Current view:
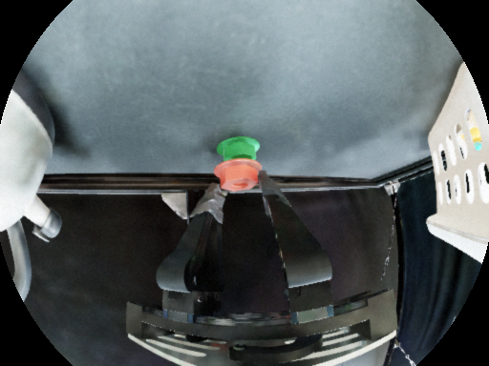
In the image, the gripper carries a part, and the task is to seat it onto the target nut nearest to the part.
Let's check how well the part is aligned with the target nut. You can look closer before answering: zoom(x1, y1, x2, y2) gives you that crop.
zoom(180, 100, 280, 200)
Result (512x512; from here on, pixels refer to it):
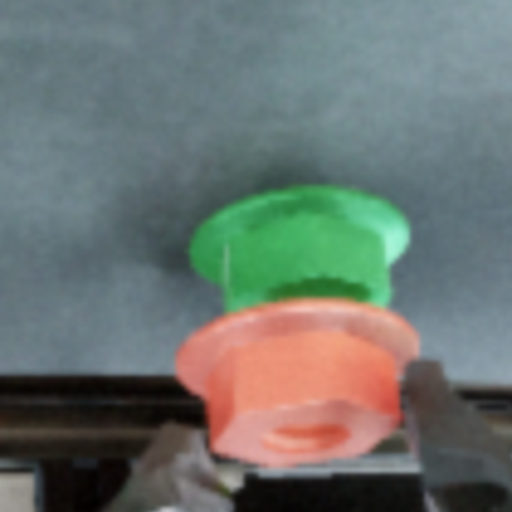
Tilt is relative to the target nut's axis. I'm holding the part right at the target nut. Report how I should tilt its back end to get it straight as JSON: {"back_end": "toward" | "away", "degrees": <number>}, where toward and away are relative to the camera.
{"back_end": "away", "degrees": 5}
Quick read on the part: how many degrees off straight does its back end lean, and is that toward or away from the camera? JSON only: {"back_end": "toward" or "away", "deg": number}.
{"back_end": "toward", "deg": 5}
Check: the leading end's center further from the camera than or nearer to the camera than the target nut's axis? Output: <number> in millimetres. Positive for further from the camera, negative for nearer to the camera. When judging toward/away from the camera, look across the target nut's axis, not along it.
-6.5
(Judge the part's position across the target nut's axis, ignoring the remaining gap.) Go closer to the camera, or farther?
Farther.
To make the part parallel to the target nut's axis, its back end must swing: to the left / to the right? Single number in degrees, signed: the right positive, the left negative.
0
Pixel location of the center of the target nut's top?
x=306, y=315
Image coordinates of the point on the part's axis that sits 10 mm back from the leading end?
x=303, y=419
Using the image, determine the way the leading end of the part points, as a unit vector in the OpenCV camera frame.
[-0.11, -0.94, 0.33]
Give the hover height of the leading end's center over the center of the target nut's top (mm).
8.3 mm
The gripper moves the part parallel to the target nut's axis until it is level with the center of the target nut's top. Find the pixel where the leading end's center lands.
x=291, y=299
